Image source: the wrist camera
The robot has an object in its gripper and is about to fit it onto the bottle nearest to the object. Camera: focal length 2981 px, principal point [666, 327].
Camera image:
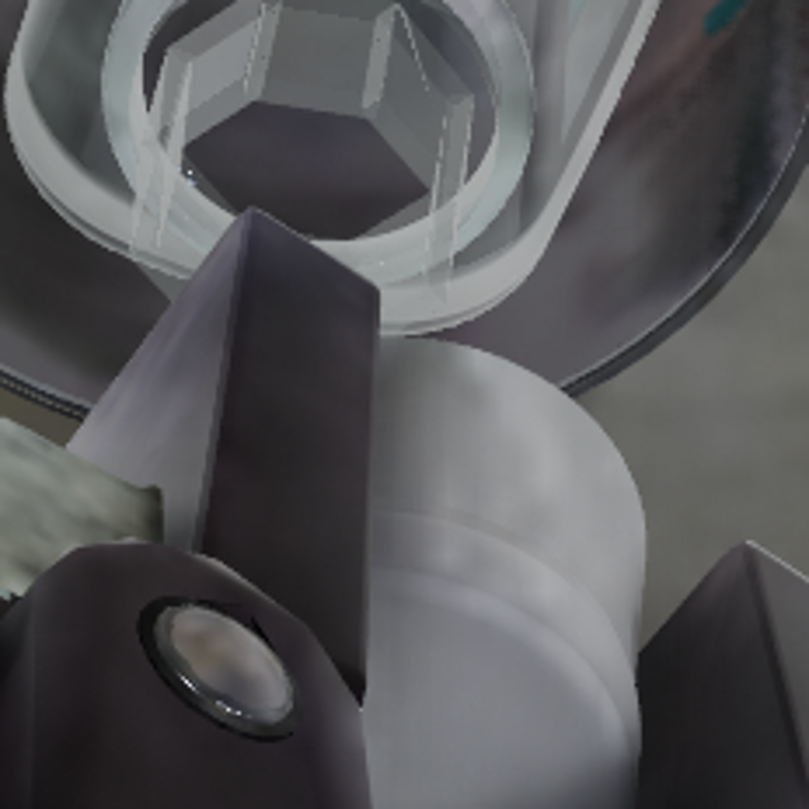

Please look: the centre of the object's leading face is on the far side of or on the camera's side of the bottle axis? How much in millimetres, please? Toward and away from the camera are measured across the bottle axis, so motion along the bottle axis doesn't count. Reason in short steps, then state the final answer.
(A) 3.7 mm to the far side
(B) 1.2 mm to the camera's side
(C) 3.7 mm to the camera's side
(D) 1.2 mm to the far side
Leading end at [405, 535], bottle at [295, 225]
Gap along the axis ≈ 20.4 mm
Pushed straight on, it lands at [432, 306]
Its miss has a component of 58.9 px away from the camera
Scale that way ≈ 15.87 px/mm
Offset = 58.9 / 15.87 = 3.7 mm
=> A
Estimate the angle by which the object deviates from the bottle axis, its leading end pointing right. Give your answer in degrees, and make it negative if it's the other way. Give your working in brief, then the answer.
Leading end at [405, 535]
10 mm back along its center line: [385, 666]
If it were straight, that would be at [390, 668]
The difference has a component of 5.6 px left
At about 22.19 px/mm, that's 5.6 / 22.19 = 0.3 mm
Its back end leans asin(0.3 / 10) = 2° that way, so its leading end points right
=> 2
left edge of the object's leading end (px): [165, 496]
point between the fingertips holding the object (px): [430, 548]
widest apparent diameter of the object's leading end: 483 px
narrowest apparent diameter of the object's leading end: 385 px
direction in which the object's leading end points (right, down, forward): [0.02, -0.54, 0.84]
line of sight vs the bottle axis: 32°
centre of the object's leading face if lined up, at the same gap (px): [251, 449]
